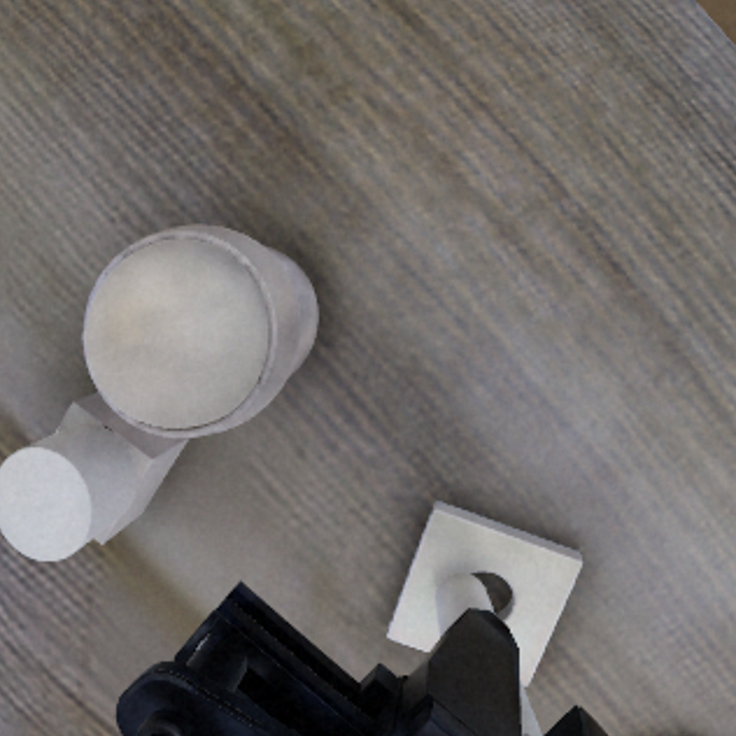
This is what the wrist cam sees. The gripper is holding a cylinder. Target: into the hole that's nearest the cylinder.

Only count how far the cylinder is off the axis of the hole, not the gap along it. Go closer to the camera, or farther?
Farther.
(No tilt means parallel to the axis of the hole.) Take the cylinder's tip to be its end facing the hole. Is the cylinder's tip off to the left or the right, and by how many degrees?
The left, 6°
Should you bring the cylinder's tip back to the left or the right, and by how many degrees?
The right, 6°
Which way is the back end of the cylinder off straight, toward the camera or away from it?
Toward the camera, by 9°.
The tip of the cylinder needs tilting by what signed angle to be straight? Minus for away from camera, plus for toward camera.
+9°
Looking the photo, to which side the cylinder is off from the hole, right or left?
Left
